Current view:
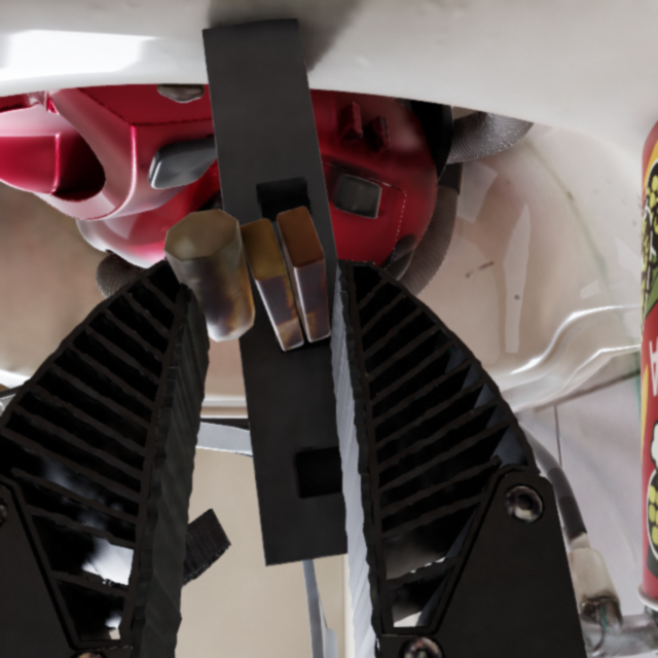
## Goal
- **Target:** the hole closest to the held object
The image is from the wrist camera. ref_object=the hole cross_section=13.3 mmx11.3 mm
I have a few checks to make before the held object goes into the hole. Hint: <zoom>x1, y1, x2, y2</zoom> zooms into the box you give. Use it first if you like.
<zoom>210, 260, 340, 390</zoom>
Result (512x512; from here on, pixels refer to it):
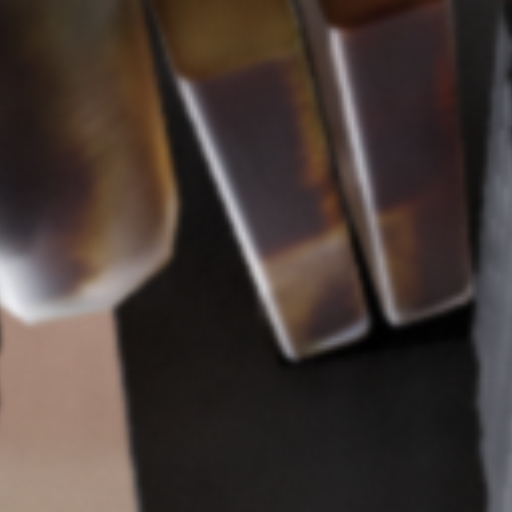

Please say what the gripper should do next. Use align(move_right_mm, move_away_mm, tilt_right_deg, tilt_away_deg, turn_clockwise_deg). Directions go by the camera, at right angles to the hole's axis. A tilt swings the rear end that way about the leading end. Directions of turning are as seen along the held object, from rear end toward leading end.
align(0.3, 0.1, -1, 1, 10)

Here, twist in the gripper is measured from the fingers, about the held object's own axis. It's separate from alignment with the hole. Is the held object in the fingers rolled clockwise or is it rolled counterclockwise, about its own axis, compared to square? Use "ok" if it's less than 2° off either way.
Counterclockwise
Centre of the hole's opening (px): (362, 263)
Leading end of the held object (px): (356, 258)
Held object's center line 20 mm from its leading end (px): (335, 162)
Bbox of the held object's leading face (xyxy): [238, 153, 476, 366]
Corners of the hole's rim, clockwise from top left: (244, 193), (455, 160), (482, 335), (267, 368)
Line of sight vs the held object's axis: 15.2°
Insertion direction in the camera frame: [0.03, 0.26, 0.96]
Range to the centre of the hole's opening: 15.9 cm
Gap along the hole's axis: 2 mm
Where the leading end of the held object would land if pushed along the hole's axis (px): (358, 265)
